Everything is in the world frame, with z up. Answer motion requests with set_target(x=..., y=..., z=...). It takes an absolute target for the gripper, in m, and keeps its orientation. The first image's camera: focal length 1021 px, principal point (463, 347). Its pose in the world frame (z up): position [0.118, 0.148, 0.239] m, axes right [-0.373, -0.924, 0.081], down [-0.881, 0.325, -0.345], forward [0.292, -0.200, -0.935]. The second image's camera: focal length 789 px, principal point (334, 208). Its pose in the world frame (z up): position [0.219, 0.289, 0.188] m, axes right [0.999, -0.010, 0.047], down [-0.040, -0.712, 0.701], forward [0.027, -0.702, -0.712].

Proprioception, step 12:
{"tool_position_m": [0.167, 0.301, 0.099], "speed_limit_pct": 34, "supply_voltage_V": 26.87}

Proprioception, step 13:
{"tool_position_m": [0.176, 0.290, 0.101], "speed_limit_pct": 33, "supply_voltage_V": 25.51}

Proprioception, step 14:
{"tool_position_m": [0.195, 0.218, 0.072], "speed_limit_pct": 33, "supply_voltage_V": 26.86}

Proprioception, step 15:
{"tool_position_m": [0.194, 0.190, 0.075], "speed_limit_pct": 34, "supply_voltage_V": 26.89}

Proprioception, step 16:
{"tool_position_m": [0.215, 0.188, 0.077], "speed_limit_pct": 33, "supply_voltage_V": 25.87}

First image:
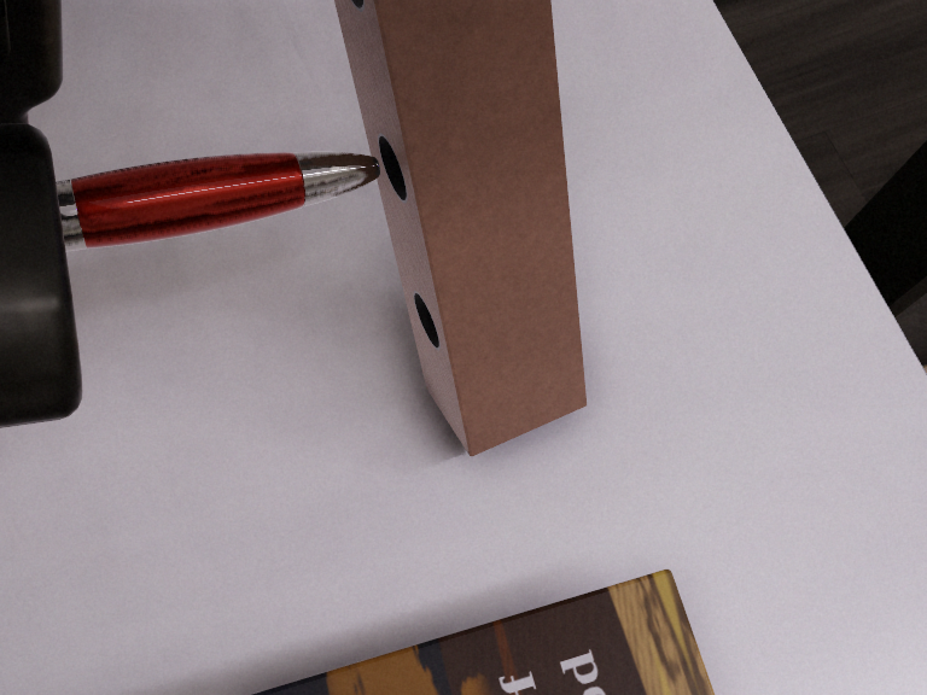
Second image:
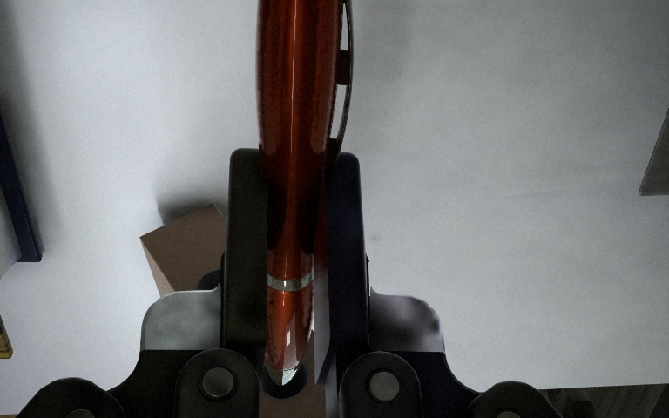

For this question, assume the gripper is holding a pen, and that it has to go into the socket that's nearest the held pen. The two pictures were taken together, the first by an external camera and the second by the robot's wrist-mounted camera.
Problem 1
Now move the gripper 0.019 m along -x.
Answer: set_target(x=0.196, y=0.188, z=0.077)
